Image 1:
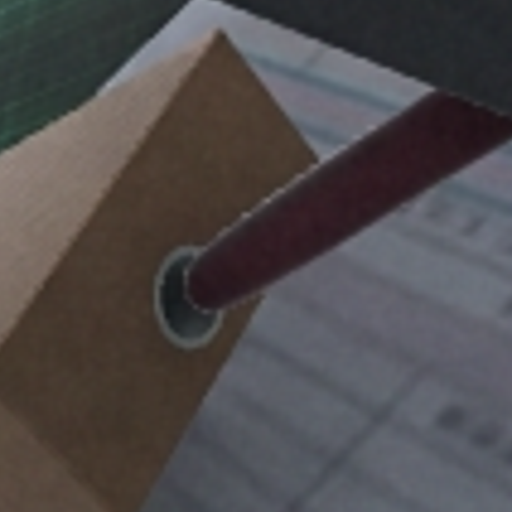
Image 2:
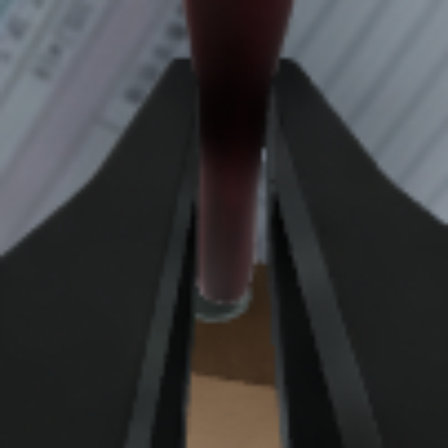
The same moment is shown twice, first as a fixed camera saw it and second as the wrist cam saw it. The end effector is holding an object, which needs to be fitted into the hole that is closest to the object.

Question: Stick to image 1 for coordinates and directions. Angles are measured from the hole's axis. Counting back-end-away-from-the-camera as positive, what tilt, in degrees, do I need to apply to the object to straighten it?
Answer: 8 degrees
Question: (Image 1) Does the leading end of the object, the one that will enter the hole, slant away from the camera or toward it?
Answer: away
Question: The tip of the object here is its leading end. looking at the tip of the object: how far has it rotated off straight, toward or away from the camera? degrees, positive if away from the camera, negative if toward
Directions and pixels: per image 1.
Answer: +8°
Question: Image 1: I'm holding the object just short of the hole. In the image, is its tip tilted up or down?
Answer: Down
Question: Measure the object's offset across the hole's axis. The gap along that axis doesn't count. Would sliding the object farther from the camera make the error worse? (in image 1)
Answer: No
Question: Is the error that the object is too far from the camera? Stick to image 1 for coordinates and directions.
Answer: No
